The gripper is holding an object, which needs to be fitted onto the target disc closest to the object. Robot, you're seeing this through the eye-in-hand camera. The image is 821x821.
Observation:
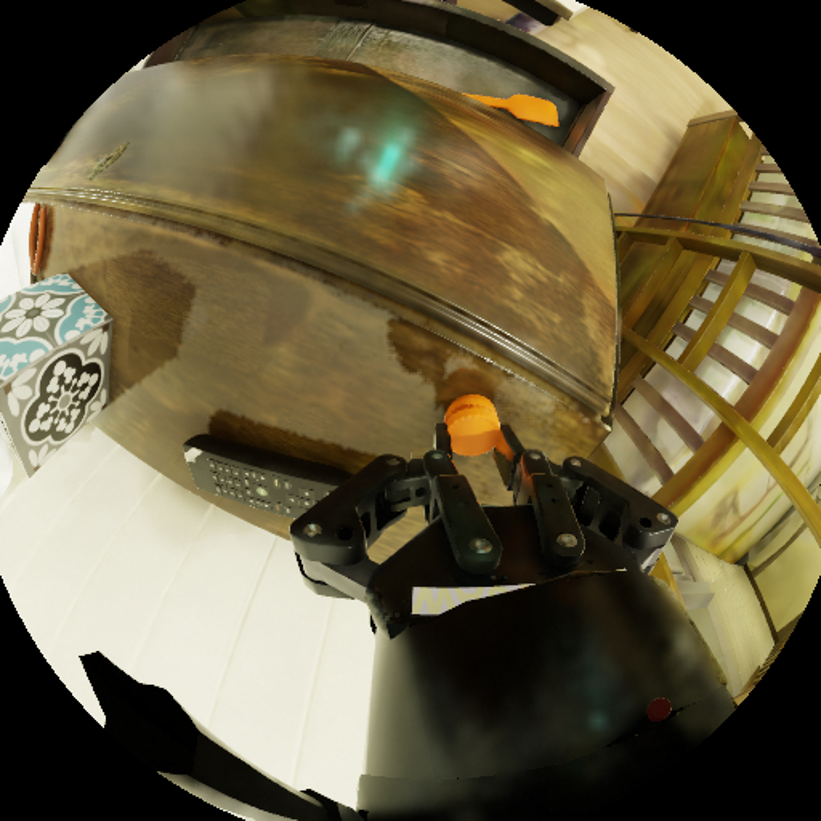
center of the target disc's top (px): (470, 426)
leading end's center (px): (472, 428)
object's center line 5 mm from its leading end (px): (472, 434)
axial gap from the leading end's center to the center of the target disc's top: 8 mm
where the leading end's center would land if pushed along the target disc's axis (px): (470, 421)
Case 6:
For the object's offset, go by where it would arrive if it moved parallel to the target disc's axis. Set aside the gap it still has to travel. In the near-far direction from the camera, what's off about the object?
It's too near the camera.
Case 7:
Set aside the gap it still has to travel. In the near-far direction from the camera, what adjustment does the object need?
Move it farther from the camera.
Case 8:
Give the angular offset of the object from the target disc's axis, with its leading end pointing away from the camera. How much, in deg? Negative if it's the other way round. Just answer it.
-8.4
